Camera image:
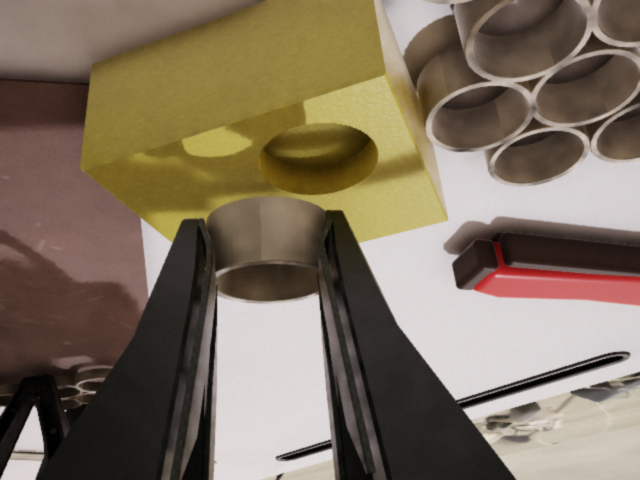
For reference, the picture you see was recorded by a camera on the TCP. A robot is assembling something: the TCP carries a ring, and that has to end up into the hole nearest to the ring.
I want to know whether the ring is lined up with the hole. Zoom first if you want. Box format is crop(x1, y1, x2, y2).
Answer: crop(90, 60, 470, 440)
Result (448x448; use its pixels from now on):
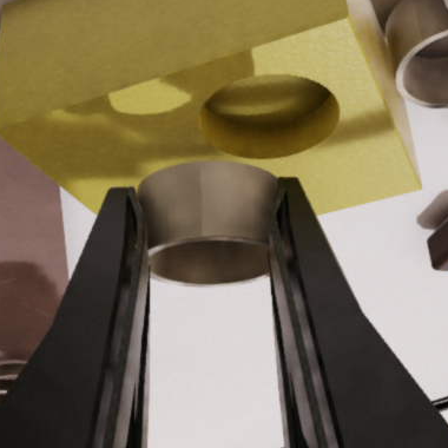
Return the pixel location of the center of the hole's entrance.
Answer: (269, 119)
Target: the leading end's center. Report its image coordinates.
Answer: (210, 193)
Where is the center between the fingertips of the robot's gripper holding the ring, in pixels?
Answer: (211, 214)
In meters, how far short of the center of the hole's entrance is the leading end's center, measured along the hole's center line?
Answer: 0.0149 m
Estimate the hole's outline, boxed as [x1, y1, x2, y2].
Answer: [198, 74, 339, 159]
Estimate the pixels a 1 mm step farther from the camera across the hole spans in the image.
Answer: 3.2
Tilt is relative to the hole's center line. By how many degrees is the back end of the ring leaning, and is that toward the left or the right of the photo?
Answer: 2°, toward the left.
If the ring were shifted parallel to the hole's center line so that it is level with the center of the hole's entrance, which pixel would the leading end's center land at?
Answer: (207, 124)
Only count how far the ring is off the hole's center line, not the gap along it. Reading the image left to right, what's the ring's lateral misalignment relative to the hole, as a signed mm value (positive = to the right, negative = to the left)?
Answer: -11.4 mm
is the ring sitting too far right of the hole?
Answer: no
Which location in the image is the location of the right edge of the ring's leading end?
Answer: (283, 190)
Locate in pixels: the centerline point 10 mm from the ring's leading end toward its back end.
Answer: (212, 247)
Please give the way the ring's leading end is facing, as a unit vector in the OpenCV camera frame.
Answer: [-0.05, -0.92, 0.39]
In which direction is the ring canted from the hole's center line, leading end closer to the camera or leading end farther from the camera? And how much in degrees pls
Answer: closer, 6°
